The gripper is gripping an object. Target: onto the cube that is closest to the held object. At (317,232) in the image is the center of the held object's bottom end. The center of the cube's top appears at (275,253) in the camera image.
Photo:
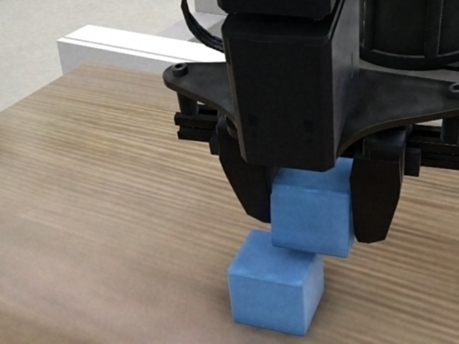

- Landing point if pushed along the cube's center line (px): (318,241)
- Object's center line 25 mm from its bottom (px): (318,175)
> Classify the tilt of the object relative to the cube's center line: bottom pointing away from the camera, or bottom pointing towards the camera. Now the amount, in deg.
Towards, 2°
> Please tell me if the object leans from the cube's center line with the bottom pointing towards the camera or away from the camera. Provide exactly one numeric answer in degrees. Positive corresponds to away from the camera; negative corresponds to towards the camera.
-2
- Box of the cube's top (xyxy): [225, 226, 323, 284]
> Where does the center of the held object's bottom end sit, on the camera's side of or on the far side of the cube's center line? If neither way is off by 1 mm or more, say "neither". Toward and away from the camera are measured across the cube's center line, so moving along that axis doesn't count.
Far side
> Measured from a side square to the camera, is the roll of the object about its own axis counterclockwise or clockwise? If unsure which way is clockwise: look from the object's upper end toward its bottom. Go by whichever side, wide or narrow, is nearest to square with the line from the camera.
Clockwise
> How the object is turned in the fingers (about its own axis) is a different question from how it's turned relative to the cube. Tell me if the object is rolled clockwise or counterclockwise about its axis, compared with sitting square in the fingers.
Clockwise
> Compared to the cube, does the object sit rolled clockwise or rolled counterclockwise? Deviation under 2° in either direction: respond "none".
none
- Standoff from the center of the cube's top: 4.3 mm
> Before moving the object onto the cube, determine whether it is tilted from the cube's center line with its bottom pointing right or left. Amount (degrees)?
Left, 1°
